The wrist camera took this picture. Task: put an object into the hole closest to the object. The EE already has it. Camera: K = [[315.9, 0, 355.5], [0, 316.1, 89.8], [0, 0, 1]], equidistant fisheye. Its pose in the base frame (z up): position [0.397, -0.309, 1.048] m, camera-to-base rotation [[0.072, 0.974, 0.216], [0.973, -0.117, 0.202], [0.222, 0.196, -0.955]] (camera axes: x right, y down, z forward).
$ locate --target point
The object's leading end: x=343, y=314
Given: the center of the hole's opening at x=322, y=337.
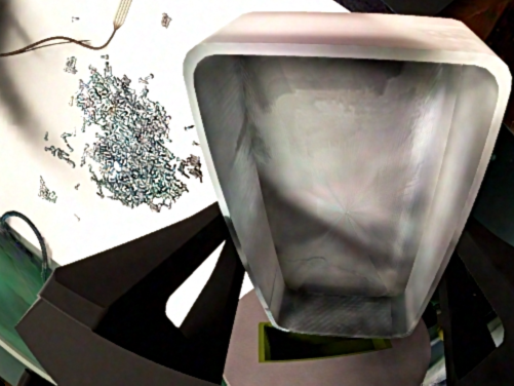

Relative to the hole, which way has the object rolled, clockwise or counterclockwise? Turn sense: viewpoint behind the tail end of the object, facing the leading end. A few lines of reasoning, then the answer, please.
Across its leading end, its midline runs from x=284, y=308 to x=402, y=315
Matched to the hole, that would run from x=284, y=321 to x=399, y=303
So it's rolled about 14° clockwise
=> clockwise
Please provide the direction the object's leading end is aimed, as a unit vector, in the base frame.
[0.96, -0.05, -0.26]
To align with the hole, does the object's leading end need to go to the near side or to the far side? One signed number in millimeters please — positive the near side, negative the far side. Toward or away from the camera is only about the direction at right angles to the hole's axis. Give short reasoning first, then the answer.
Leading end at x=343, y=314, hole at x=322, y=337
Gap along the axis ≈ 29.0 mm
Pushed straight in, it lands at x=343, y=343
Its miss has a component of 5.4 px to the near side
Scale that way ≈ 1.33 px/mm
Offset = 5.4 / 1.33 = 4.1 mm
=> -4.1
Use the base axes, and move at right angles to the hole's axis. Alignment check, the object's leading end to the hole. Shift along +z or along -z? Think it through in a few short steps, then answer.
Move right ≈ -11.4 mm, along [0.10, 0.98, 0.14]
Move to the far side ≈ 4.1 mm, along [0.01, 0.14, -0.99]
z: -11.4 × 0.14 + 4.1 × -0.99 = -5.7 mm
=> -z
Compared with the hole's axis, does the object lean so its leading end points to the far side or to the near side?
far side
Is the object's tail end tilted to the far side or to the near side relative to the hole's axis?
near side
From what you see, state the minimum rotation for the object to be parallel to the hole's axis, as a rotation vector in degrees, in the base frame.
[-2, -15, -3]
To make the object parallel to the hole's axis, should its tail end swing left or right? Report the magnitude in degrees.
1° right
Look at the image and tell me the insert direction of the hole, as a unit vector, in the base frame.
[0.99, -0.10, 0.00]
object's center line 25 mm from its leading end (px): x=343, y=294
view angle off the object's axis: 23°
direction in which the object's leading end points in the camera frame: [-0.03, 0.89, 0.45]
